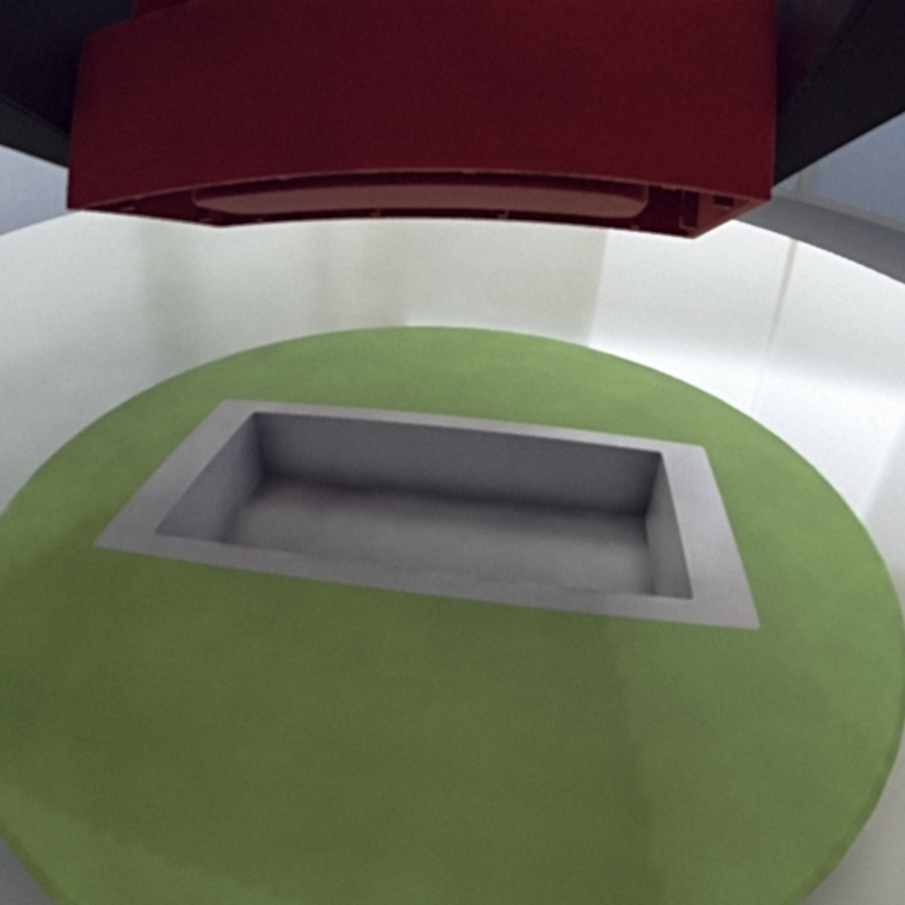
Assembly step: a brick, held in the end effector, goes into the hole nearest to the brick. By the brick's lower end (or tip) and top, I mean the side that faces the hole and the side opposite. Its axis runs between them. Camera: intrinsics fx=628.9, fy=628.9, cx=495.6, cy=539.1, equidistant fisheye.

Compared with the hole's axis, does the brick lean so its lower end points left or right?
left
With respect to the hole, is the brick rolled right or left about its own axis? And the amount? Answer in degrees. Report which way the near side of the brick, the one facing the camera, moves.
left, 2°
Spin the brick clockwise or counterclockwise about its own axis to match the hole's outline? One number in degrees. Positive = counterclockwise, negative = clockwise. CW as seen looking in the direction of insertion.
+2
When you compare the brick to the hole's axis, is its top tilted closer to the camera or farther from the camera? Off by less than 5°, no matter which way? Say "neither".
farther
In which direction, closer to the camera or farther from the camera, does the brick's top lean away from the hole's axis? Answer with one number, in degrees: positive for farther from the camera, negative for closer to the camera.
+17
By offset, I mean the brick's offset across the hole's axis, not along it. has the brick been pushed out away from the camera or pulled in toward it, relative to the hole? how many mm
pulled in toward the camera, 1 mm
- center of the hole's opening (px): x=429, y=485
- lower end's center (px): x=410, y=199
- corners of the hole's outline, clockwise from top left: x=253, y=411, x=661, y=452, x=693, y=600, x=151, y=533
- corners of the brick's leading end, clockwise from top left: x=62, y=210, x=773, y=201, x=694, y=240, x=219, y=228
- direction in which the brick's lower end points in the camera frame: [-0.06, 0.93, 0.37]
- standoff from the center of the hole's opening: 36 mm
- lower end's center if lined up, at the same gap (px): x=436, y=198
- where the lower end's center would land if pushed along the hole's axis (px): x=408, y=491
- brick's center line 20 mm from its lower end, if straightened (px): x=418, y=11
